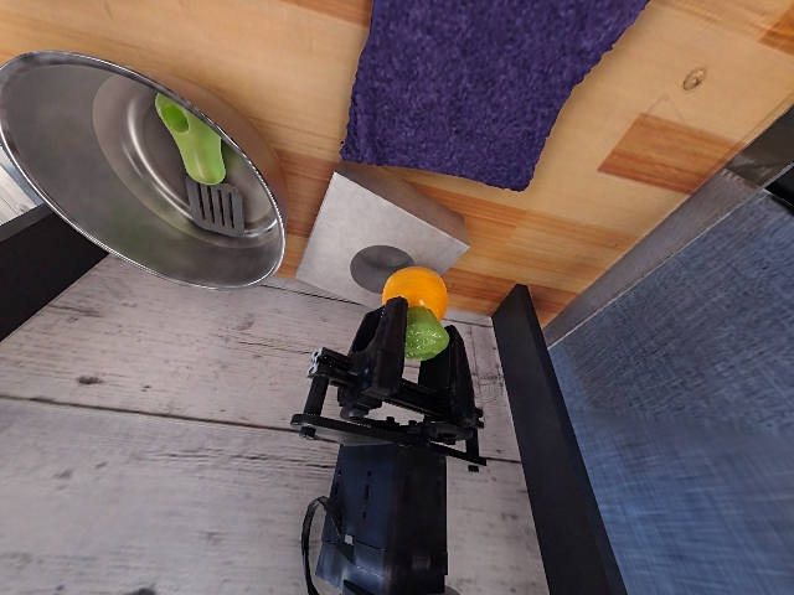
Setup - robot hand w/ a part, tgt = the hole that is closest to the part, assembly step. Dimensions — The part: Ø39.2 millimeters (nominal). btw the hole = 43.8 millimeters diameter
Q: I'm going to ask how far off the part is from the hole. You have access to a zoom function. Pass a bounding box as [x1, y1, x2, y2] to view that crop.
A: [320, 160, 560, 400]
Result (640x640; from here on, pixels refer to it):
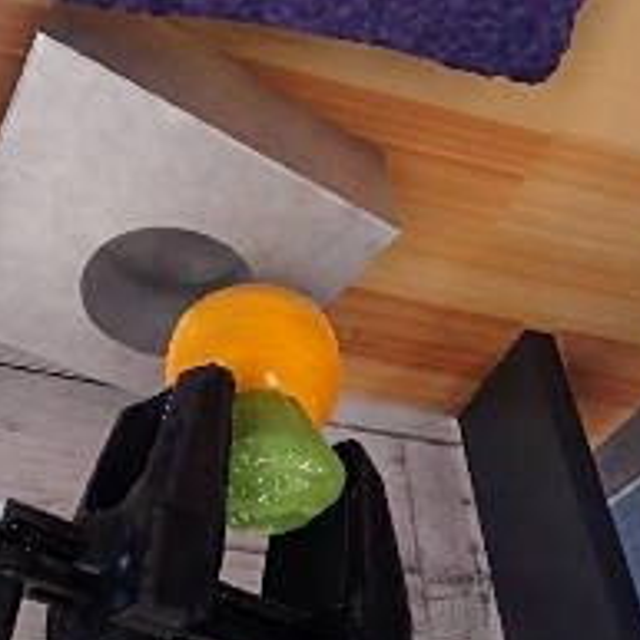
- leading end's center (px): (249, 340)
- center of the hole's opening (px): (168, 297)
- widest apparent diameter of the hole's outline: 179 px
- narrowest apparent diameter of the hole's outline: 129 px
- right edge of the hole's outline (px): (258, 304)
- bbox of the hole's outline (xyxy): [80, 226, 258, 357]
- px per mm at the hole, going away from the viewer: 3.0
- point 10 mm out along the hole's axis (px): (164, 326)
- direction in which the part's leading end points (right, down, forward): [-0.03, -0.68, 0.73]
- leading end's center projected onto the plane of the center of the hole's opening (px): (250, 313)
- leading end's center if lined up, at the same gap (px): (165, 324)
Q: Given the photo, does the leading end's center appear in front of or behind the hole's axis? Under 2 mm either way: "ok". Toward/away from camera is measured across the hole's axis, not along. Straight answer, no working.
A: behind
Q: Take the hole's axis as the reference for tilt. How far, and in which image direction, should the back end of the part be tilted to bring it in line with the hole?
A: 4.5° to the left
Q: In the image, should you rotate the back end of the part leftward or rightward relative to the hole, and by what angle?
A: Leftward, 4.5°
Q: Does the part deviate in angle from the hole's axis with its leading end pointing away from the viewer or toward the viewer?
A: away
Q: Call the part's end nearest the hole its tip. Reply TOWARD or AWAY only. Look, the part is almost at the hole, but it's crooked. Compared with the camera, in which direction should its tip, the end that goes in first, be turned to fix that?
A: TOWARD
